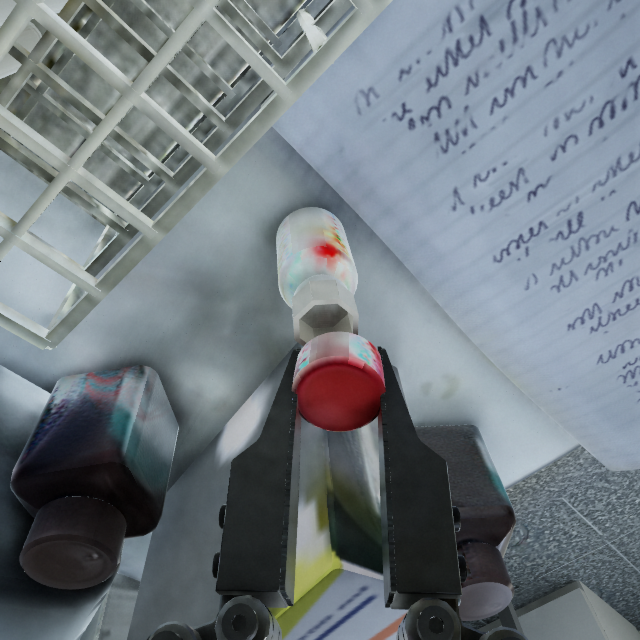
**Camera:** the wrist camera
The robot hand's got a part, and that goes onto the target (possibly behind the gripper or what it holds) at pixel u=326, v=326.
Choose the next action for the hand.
Swing the part's tail end 7° to the right and 6° further from the camera, pivoting on its leading end. Shift the part 1.5 mm to the left and 10.4 mm nearer to the camera. Then guide it straight on.
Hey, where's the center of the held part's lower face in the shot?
(339, 368)
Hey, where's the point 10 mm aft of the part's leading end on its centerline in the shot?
(338, 391)
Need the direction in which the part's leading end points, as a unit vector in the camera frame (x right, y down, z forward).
[0.05, -0.49, 0.87]
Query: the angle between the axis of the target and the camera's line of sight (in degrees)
35°
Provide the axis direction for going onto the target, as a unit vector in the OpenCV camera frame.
[-0.09, -0.55, 0.83]
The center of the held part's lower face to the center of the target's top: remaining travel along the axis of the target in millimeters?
4.6 mm
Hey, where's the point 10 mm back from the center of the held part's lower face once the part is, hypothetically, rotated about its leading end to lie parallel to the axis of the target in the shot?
(344, 393)
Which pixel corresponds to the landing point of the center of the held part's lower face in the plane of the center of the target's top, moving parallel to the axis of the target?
(337, 357)
